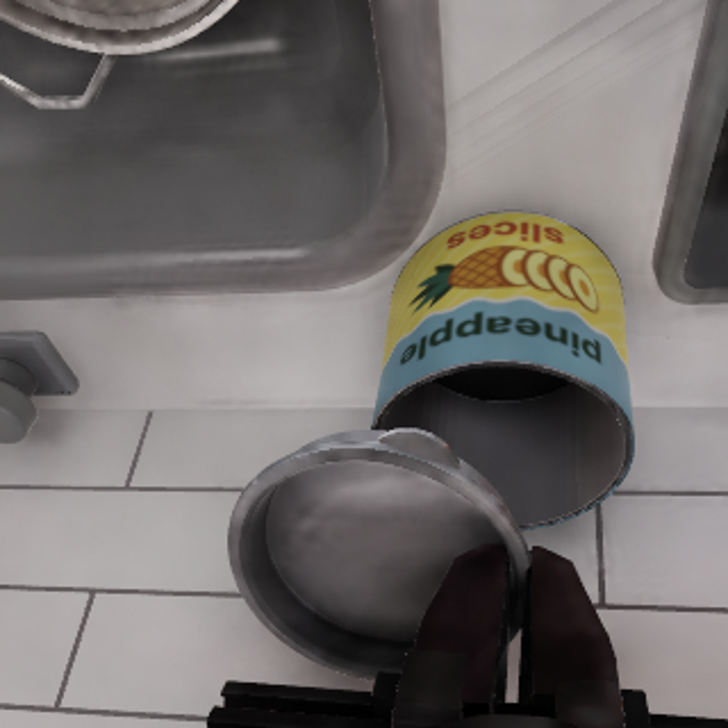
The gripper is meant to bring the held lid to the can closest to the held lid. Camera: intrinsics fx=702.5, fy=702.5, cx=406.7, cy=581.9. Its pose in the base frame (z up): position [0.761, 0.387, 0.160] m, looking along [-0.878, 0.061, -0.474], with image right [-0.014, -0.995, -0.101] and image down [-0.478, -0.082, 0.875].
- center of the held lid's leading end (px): (385, 547)
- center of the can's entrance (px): (496, 459)
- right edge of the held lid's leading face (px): (519, 566)
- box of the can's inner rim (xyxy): [376, 367, 626, 527]
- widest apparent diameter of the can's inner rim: 250 px
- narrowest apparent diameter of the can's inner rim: 159 px
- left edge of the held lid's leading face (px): (257, 528)
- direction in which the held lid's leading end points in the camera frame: [0.17, -0.66, 0.73]
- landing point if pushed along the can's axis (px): (399, 444)
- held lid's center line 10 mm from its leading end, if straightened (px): (380, 586)
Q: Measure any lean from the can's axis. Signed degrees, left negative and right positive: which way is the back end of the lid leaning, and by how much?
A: -4.6°
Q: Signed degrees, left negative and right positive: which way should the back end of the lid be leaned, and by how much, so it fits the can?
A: +4.6°
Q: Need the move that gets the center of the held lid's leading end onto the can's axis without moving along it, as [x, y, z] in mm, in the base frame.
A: [-3.1, -23.8, 0.0]
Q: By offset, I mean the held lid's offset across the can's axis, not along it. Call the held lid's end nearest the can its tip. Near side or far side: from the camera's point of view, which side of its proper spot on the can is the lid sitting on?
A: Near side
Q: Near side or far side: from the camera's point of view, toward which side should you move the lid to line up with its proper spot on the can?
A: Far side
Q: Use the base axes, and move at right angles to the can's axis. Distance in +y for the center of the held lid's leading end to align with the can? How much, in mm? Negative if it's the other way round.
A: -23.8
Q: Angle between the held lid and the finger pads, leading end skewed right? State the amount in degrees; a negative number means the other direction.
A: +1.3
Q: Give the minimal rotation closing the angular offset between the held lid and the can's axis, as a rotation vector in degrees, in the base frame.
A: [4, -19, 0]
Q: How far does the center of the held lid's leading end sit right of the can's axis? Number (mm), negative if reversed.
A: -23.9
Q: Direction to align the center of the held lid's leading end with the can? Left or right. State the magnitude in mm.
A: right, 23.9 mm
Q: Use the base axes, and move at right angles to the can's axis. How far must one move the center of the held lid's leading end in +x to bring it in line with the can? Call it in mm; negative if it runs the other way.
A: -3.1
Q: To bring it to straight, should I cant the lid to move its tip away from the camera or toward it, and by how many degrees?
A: Tip toward the camera, 18.9°
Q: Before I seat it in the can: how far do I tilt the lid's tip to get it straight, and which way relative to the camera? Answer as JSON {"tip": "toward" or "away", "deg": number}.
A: {"tip": "toward", "deg": 18.9}
